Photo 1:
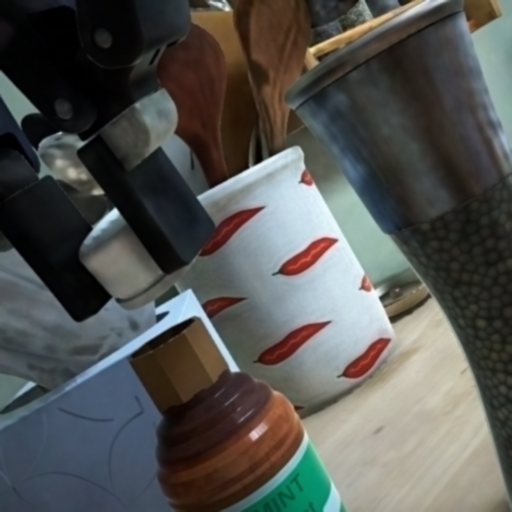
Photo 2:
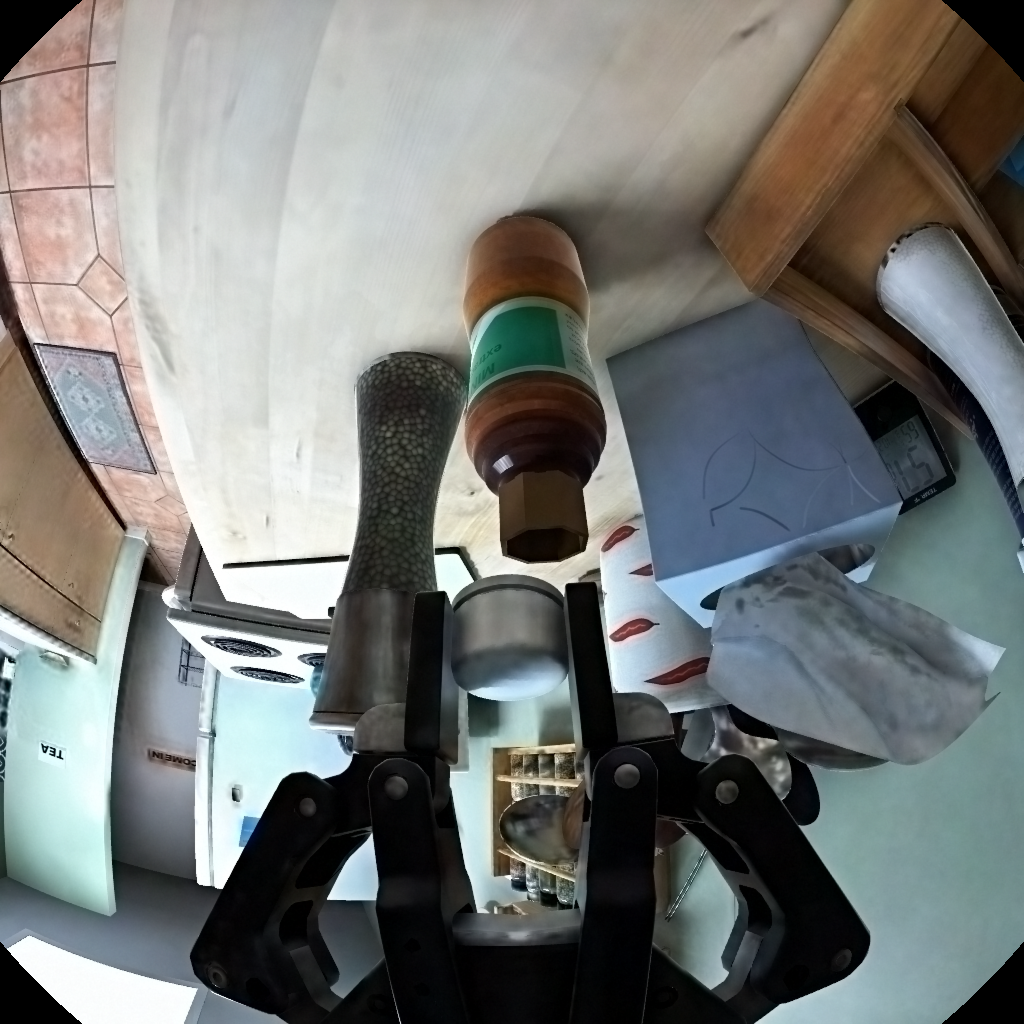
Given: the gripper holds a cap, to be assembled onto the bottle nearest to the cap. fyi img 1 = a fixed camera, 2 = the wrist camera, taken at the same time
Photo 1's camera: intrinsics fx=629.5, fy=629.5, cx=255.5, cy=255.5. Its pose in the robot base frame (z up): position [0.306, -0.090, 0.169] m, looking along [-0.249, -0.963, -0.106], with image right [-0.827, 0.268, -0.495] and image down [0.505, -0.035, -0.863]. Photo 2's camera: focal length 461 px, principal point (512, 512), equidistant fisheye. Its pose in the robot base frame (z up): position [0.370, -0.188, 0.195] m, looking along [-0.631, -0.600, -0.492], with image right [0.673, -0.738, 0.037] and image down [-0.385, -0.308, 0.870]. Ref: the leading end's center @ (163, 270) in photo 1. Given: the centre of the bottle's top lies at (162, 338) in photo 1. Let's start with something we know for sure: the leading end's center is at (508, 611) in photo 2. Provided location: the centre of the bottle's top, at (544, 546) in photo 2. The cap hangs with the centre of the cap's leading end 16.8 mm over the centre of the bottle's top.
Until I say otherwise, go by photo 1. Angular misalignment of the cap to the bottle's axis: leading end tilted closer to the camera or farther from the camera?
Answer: Farther

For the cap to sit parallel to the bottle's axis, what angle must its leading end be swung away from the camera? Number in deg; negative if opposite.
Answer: -15

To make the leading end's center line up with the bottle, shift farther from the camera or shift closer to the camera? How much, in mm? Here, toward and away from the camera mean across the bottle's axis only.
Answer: Farther, 4 mm

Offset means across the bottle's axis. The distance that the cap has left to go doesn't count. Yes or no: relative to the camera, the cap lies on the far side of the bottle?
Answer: No

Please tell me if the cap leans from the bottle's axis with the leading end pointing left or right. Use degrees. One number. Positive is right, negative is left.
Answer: 13

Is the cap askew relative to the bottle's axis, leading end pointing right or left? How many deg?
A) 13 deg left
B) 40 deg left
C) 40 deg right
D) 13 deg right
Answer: D

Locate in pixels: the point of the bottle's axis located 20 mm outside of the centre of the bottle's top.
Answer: (126, 277)

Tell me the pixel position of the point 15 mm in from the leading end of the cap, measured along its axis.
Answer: (126, 231)

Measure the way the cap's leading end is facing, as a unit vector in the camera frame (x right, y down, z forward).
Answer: [0.61, 0.70, 0.39]

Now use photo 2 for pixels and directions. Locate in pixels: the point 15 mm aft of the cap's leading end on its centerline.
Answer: (510, 661)

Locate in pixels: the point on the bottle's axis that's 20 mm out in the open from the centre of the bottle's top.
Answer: (549, 618)

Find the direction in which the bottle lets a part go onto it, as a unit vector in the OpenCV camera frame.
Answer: [-0.04, -0.87, 0.49]

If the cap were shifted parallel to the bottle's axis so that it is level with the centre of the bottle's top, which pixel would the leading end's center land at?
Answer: (506, 552)

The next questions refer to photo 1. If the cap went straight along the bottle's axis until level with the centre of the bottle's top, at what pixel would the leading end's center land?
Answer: (193, 321)

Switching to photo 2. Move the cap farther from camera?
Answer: No
